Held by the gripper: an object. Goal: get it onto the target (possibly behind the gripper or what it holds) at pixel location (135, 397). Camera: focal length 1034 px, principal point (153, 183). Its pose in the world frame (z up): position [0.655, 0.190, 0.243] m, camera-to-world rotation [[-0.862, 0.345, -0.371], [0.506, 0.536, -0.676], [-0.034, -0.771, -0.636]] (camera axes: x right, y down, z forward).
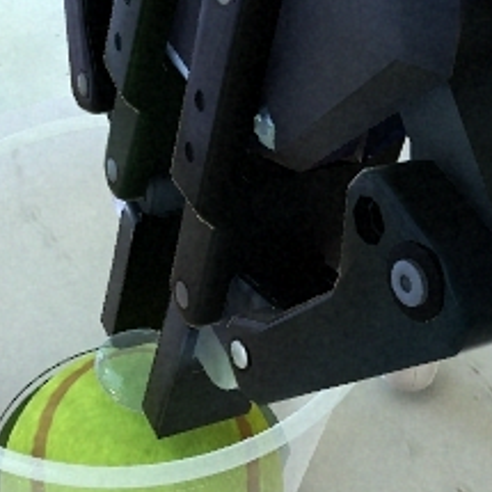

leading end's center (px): (141, 378)
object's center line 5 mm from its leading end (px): (147, 363)
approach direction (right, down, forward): [0.03, 0.77, 0.64]
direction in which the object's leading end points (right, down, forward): [-0.25, 0.75, 0.61]
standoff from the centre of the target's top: 6 mm
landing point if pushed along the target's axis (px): (142, 398)
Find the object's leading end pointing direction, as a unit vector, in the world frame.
[0.25, -0.14, -0.96]
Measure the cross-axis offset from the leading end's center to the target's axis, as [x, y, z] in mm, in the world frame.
[1.2, -1.1, 0.0]
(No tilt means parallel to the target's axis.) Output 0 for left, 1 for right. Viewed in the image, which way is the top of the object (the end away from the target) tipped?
1
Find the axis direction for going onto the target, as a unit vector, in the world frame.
[0.00, 0.00, -1.00]
